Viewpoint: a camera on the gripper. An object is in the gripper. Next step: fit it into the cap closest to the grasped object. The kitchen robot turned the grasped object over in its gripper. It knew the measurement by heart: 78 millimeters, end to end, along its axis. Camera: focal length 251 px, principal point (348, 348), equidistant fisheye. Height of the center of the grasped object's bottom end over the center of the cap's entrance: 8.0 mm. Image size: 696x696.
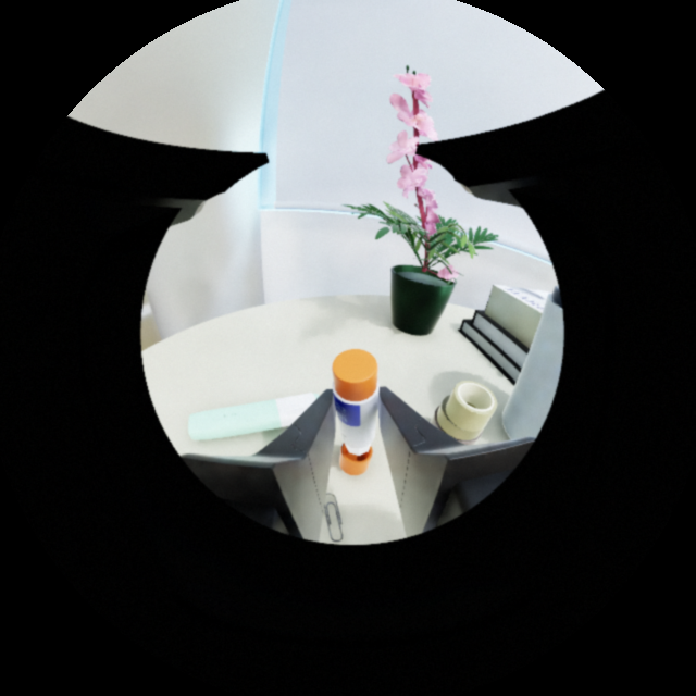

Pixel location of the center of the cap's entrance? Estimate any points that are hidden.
(356, 450)

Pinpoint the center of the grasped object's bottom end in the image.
(358, 443)

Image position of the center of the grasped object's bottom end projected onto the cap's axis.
(358, 443)

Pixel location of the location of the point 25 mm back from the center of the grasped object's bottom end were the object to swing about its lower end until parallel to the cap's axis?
(363, 419)

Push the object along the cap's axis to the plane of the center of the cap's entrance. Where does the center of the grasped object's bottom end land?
(356, 450)

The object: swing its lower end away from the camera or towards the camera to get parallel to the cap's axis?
towards

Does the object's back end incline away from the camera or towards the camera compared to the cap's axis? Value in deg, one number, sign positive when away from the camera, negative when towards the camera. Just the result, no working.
-13

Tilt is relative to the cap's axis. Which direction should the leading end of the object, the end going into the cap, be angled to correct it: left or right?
left

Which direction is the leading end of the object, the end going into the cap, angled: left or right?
right

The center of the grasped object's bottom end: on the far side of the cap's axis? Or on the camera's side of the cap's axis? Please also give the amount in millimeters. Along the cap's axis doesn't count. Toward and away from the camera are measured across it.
0.2 mm to the camera's side

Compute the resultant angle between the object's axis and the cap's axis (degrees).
14
